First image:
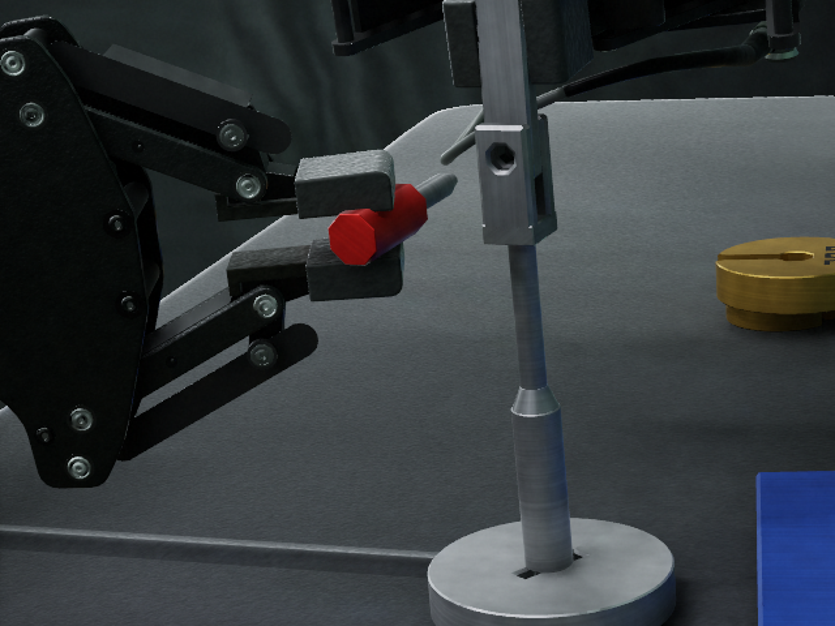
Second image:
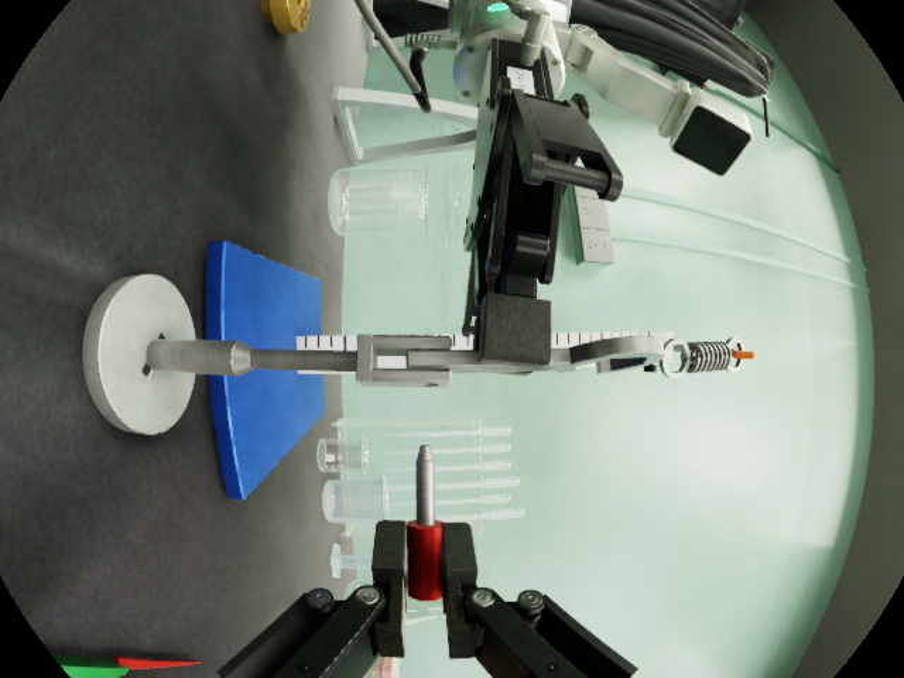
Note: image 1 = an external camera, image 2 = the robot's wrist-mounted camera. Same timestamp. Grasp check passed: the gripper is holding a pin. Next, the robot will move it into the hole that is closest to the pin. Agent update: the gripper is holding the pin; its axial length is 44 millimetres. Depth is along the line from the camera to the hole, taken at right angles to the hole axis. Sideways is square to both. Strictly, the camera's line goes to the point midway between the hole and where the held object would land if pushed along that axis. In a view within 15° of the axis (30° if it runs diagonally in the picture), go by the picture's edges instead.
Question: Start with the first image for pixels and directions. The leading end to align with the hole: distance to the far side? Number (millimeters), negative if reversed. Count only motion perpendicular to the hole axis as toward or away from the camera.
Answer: -3.0
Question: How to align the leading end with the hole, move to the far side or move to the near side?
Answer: Near side
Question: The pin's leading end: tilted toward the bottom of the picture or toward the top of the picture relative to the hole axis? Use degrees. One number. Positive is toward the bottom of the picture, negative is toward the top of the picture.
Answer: -1
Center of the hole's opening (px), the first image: (501, 158)
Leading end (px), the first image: (452, 179)
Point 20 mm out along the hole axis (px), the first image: (459, 182)
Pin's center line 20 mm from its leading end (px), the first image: (408, 205)
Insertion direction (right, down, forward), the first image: [0.46, -0.30, 0.83]
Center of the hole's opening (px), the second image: (426, 384)
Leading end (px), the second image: (425, 445)
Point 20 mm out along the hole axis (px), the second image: (426, 455)
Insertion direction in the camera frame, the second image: [-0.01, -0.96, 0.27]
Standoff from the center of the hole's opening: 16.9 mm
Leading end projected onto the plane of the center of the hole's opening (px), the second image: (425, 382)
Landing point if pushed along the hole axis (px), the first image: (487, 159)
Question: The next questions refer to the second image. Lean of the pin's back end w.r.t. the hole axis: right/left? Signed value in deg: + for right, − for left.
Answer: 0
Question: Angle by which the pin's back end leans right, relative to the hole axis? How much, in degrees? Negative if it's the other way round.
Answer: 0
